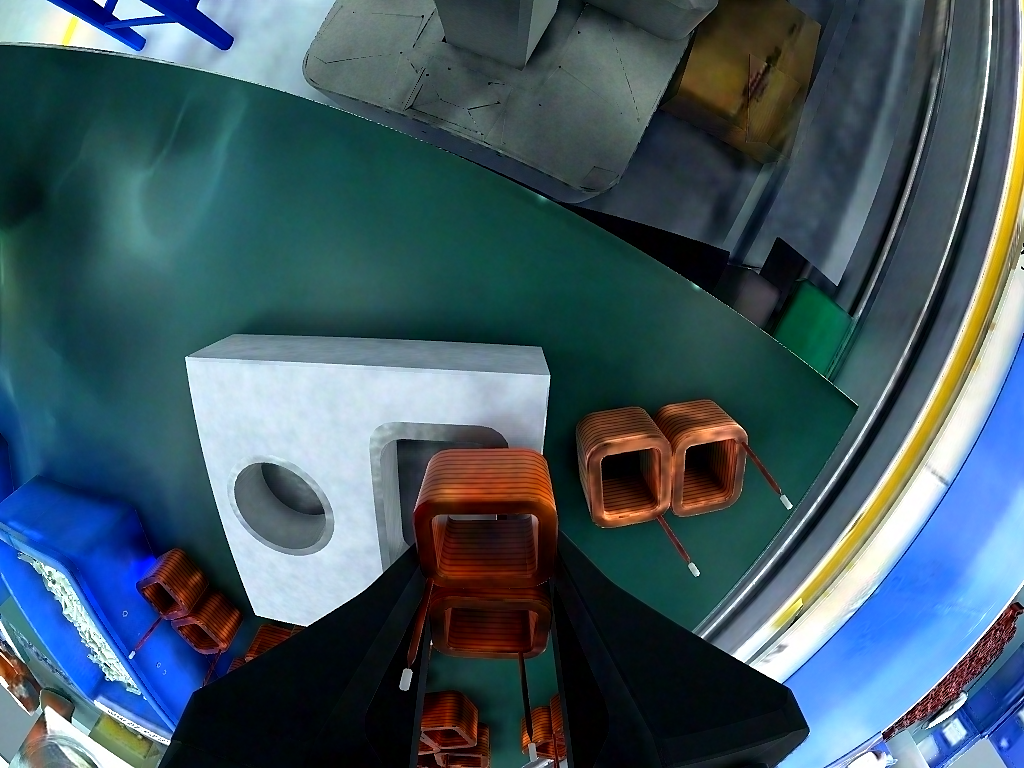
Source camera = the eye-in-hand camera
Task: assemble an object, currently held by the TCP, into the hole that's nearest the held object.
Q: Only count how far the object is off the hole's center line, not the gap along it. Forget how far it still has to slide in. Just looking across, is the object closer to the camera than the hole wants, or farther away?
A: closer
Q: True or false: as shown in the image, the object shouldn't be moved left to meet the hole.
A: False
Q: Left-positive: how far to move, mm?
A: 14 mm
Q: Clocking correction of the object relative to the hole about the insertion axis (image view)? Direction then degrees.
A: CW 3 deg
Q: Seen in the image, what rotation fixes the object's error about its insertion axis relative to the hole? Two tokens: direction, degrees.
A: clockwise 3
